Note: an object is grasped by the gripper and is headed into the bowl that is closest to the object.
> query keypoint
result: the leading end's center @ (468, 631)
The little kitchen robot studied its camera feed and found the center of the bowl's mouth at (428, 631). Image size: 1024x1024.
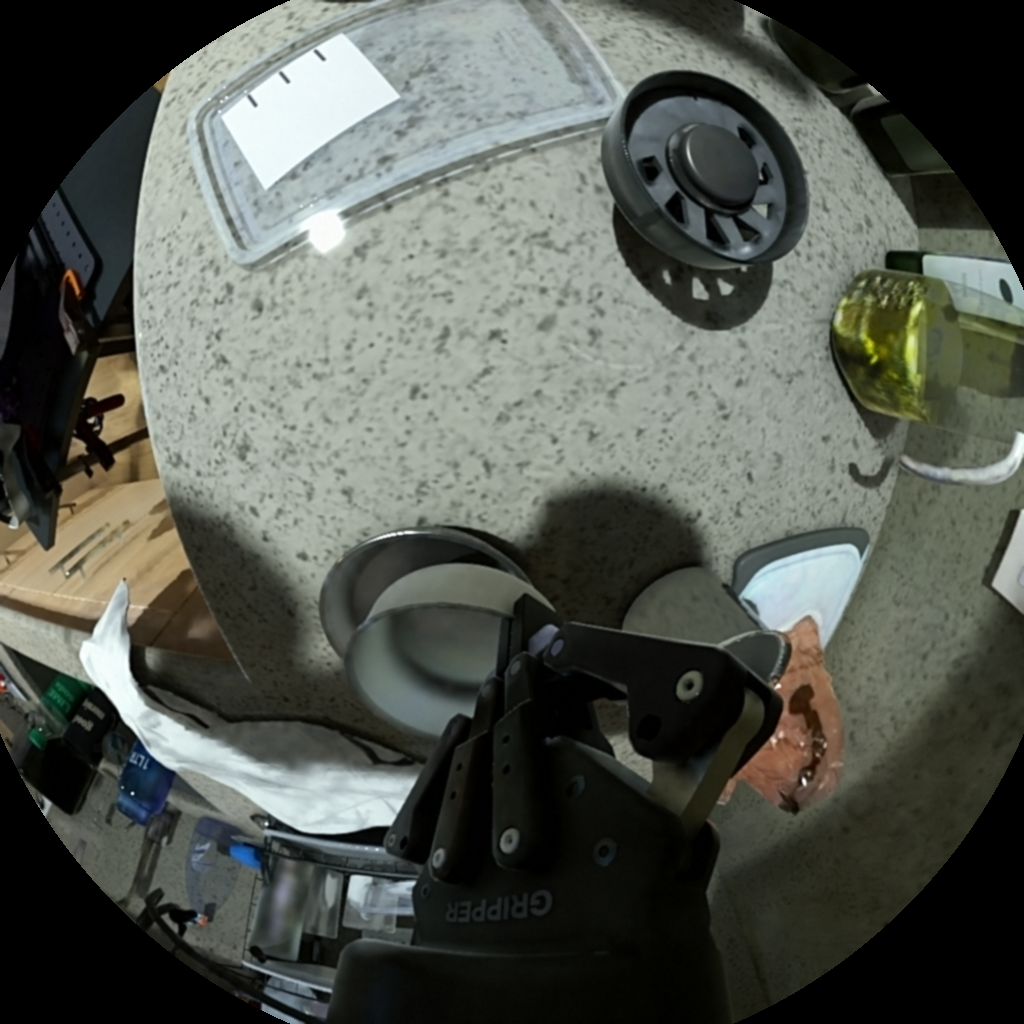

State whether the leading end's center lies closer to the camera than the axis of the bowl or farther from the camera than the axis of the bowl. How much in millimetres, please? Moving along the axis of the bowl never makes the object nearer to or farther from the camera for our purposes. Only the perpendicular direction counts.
13.1 mm closer
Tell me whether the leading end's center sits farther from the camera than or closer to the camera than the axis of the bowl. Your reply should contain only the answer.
closer
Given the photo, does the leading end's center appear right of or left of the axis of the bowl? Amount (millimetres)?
22.4 mm right
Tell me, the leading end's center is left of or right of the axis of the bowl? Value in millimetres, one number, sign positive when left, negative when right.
-22.4
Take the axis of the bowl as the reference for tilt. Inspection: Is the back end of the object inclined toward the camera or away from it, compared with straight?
The back end is inclined 2° away from the camera.
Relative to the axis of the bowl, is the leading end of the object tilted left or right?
right
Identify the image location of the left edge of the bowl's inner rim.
(324, 621)
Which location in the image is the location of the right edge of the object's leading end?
(551, 640)
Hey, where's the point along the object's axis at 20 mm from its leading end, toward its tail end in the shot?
(464, 659)
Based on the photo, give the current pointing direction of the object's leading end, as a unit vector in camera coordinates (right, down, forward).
[0.02, -0.45, 0.89]
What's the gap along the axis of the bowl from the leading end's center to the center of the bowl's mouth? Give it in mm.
12.1 mm
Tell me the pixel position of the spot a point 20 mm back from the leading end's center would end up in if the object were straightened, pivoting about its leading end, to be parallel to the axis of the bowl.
(468, 658)
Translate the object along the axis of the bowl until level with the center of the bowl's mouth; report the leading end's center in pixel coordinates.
(468, 617)
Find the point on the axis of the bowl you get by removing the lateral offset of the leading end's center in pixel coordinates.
(427, 646)
